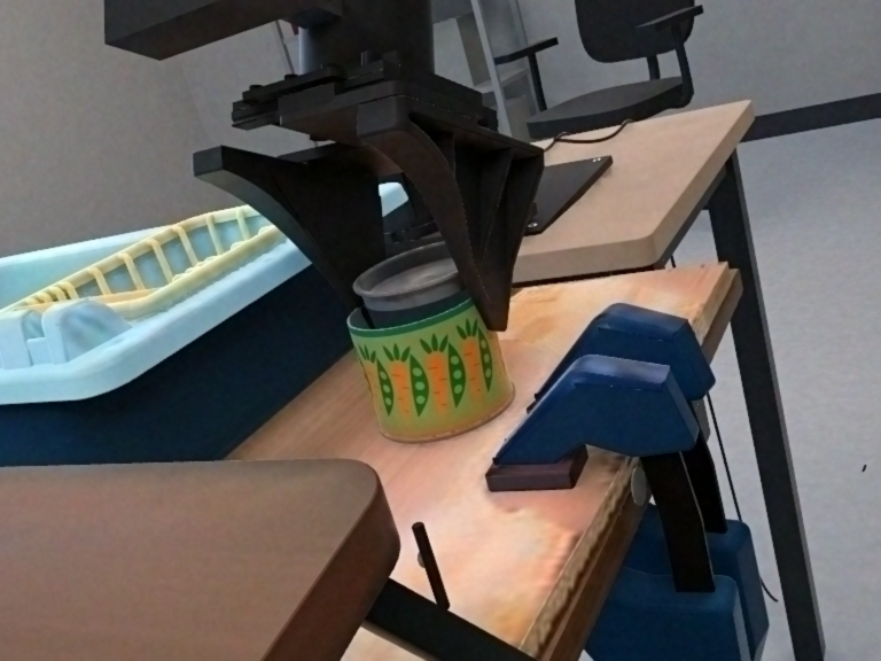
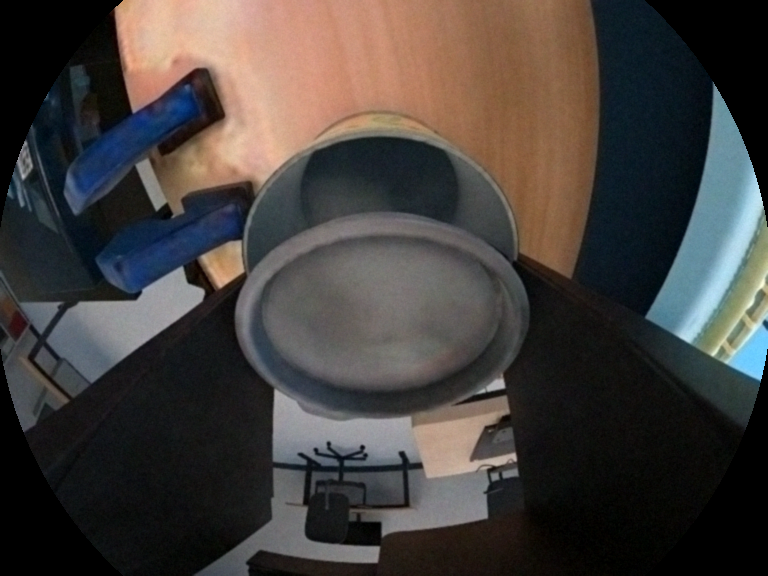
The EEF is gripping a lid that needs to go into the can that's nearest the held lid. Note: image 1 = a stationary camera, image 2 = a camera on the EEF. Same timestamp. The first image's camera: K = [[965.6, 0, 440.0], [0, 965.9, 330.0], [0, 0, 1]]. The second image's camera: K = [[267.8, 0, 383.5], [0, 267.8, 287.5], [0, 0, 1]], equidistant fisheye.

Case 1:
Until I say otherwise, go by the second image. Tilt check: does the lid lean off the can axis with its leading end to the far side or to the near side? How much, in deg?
1 degree to the far side

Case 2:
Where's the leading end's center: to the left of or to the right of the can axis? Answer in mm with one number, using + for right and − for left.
0

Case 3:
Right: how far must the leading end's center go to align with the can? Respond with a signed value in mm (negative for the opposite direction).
0

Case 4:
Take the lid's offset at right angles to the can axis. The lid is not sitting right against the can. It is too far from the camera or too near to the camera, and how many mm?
Too far from the camera, by 12 mm.

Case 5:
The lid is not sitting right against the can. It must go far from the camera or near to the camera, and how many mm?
Near to the camera, by 12 mm.
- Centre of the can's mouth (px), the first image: (414, 301)
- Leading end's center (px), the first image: (427, 284)
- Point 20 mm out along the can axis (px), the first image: (401, 259)
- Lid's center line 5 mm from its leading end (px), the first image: (424, 274)
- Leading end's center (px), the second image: (382, 328)
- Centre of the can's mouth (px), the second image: (381, 281)
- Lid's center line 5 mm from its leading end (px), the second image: (383, 344)
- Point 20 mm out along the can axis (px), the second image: (382, 356)
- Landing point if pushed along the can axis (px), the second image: (382, 318)
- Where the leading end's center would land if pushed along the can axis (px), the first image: (429, 290)

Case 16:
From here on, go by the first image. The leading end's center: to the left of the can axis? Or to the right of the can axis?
Right

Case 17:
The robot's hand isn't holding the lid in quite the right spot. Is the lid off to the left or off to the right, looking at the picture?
It's off to the right.
